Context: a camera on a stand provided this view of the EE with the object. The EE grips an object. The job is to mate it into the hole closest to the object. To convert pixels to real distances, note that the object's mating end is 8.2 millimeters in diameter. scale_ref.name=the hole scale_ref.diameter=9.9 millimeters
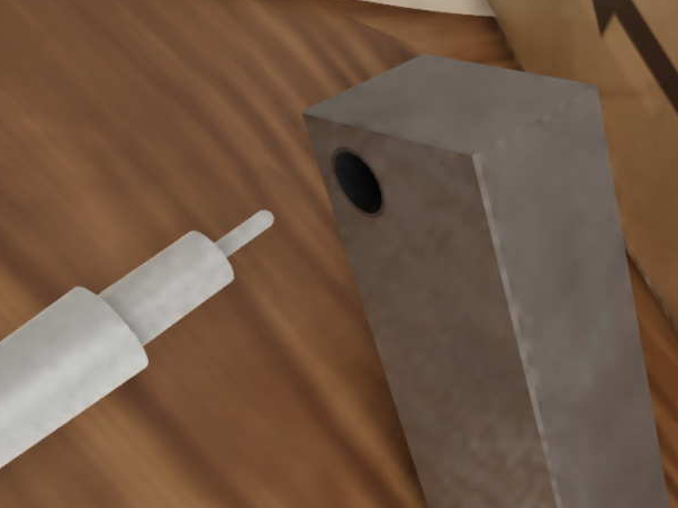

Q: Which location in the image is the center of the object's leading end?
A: (271, 214)

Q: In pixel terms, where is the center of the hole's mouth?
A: (358, 182)

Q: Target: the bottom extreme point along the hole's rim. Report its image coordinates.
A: (376, 212)

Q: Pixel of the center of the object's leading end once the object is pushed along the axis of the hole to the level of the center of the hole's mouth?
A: (341, 176)

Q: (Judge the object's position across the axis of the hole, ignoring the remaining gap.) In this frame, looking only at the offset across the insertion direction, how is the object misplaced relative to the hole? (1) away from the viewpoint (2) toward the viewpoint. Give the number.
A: 1

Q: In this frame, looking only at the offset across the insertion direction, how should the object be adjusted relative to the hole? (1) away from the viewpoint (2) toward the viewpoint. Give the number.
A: 2

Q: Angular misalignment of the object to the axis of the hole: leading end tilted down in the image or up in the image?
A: up

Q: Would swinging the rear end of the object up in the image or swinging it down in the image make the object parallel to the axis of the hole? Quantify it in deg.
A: 7° up

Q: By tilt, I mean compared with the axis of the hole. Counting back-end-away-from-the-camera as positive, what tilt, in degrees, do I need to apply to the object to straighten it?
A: -3 degrees

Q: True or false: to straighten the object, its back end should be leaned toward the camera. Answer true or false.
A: true
